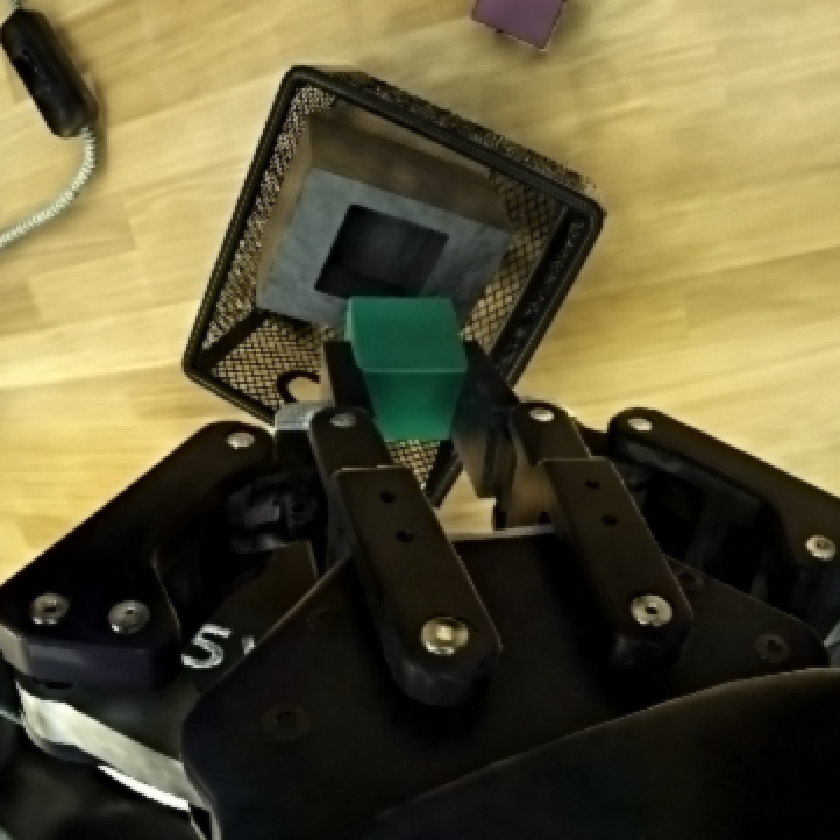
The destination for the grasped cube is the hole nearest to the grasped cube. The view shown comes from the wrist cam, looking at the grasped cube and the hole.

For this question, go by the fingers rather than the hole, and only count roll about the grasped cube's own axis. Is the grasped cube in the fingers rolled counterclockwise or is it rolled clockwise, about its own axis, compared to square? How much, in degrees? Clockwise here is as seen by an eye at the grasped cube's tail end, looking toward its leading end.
0°
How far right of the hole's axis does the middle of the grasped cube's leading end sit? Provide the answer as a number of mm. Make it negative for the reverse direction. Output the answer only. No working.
0
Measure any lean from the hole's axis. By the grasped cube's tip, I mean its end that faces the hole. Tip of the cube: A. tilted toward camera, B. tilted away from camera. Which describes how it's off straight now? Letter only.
A
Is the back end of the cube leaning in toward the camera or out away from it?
away
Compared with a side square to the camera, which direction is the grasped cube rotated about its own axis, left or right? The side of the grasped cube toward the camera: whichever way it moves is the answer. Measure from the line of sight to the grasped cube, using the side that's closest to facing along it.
right
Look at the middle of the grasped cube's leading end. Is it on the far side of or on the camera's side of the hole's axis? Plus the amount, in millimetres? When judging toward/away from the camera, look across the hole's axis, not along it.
far side, 14 mm
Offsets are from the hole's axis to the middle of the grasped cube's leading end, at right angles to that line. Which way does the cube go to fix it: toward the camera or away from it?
Toward the camera, 14 mm.
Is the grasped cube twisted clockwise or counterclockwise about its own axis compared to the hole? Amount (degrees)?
counterclockwise, 17°
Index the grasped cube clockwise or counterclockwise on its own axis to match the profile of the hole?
clockwise
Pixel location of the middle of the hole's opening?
(380, 262)
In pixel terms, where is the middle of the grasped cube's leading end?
(394, 333)
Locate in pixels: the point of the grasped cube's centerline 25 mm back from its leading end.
(407, 407)
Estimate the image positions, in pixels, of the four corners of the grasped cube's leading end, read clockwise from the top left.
(349, 294), (451, 295), (434, 367), (340, 367)
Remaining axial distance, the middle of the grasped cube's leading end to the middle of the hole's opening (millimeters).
11 mm
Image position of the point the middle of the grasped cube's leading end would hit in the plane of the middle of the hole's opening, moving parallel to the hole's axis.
(389, 307)
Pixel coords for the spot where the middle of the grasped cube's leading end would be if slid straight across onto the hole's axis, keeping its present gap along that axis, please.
(385, 287)
